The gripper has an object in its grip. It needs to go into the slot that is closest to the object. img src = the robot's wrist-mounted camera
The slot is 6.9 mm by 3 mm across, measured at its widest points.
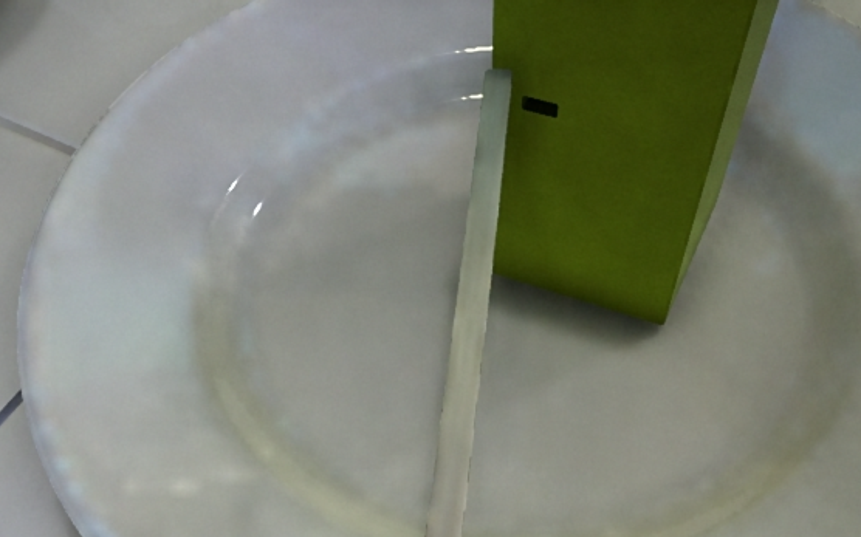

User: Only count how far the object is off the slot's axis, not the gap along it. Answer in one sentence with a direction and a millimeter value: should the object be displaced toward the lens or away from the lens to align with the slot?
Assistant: It should be displaced 2.4 mm away from the lens.
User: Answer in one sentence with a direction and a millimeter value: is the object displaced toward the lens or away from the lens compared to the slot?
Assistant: It is displaced 2.4 mm toward the lens.
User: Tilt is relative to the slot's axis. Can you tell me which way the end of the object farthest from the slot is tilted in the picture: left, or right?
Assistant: Right
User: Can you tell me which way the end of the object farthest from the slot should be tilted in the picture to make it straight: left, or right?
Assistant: Left
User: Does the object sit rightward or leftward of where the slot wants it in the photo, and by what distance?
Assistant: Leftward, 9.3 mm
